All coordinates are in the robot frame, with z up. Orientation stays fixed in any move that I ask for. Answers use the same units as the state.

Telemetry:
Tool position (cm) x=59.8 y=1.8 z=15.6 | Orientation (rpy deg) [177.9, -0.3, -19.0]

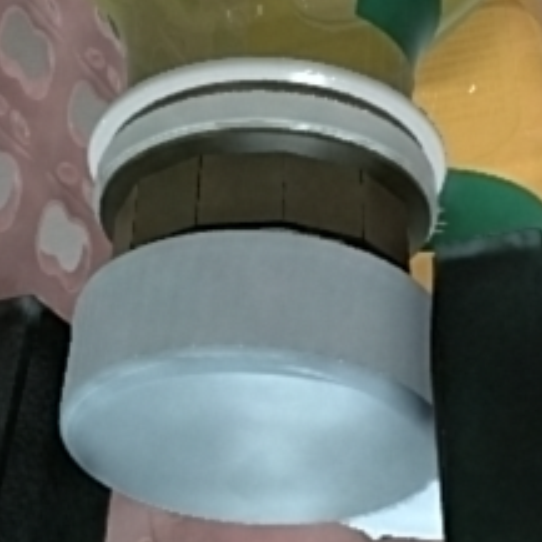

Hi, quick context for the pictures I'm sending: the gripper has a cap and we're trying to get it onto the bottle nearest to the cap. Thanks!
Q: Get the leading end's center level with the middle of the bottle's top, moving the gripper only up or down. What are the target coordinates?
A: x=59.8 y=1.8 z=15.1
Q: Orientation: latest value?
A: [177.9, -0.3, -19.0]
